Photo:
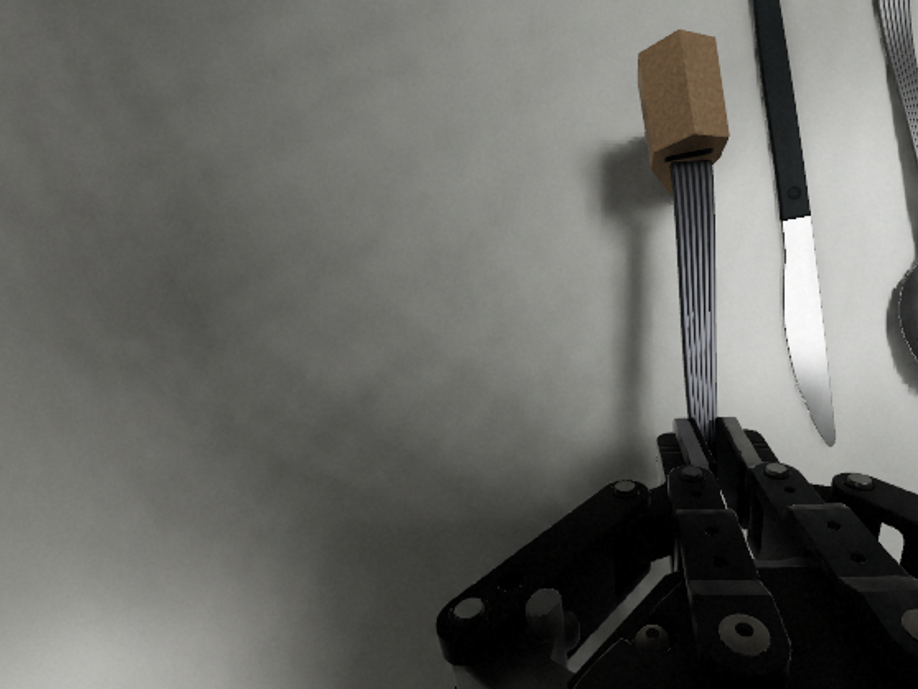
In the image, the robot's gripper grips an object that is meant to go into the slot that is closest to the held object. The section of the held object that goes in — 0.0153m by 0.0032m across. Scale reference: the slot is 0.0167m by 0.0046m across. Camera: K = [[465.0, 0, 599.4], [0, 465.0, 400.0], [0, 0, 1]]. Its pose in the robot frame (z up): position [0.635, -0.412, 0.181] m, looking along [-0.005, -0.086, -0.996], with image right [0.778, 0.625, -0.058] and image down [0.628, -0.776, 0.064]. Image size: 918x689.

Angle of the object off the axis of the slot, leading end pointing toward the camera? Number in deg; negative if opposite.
-8
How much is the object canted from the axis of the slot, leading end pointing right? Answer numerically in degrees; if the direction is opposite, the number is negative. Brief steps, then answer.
Leading end at (690, 160)
50 mm back along its center line: (696, 295)
If it were straight, that would be at (711, 297)
The difference has a component of 14.0 px left
At about 2.82 px/mm, that's 14.0 / 2.82 = 5.0 mm
Its rear end leans asin(5.0 / 50) = 6° that way, so its leading end points right
Final answer: 6
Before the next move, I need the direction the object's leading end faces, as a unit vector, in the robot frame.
[-0.65, 0.75, -0.12]
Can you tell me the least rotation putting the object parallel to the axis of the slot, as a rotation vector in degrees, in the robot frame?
[5, 5, 7]
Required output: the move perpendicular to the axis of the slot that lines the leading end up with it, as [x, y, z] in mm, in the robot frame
[-0.3, -0.3, -0.4]
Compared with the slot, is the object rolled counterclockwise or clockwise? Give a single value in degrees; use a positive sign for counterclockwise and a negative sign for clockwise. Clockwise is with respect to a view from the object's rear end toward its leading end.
-1
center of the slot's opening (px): (688, 155)
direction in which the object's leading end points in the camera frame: [-0.03, -1.00, 0.06]
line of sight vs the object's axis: 60°
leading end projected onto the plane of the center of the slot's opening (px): (689, 154)
